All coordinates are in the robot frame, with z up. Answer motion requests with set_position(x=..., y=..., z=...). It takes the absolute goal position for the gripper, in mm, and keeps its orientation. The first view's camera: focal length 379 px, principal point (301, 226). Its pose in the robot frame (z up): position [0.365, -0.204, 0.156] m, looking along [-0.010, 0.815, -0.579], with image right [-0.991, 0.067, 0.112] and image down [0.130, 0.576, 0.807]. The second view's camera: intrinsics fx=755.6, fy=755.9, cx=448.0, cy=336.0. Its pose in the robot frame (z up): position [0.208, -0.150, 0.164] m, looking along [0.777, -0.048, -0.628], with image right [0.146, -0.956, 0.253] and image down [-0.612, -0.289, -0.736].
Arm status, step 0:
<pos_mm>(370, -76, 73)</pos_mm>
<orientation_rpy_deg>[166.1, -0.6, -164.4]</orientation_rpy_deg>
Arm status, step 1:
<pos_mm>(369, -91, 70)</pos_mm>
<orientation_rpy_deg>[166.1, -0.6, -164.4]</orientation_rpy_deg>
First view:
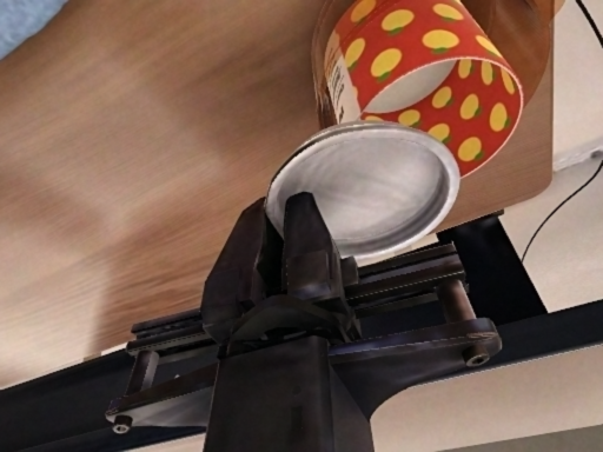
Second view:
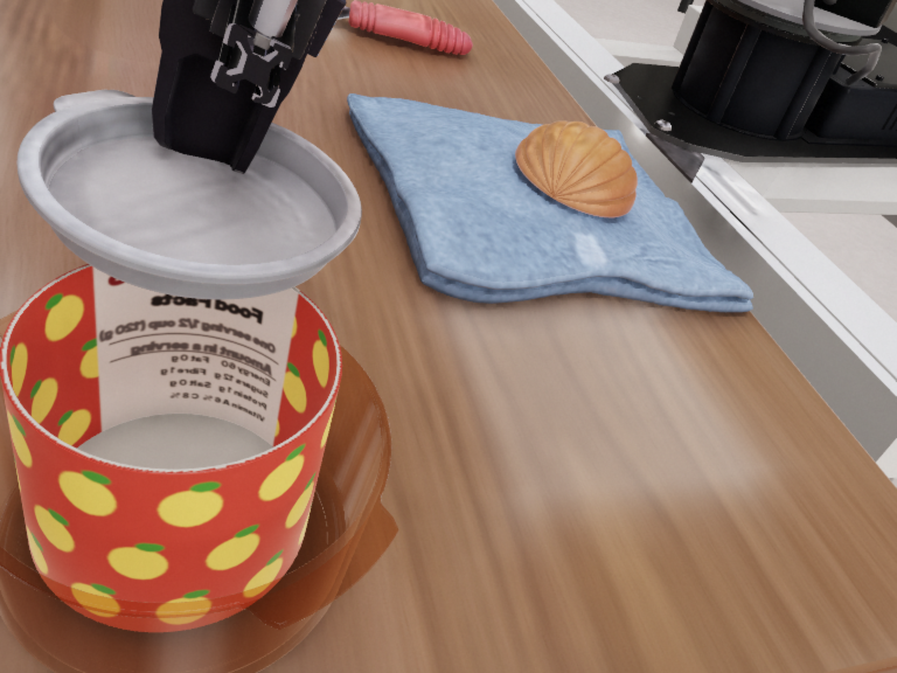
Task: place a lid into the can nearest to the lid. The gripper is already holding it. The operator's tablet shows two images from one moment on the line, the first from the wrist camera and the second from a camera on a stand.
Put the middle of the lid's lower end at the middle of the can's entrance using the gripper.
set_position(x=340, y=-100, z=59)
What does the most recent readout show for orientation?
[166.1, -0.6, -164.4]
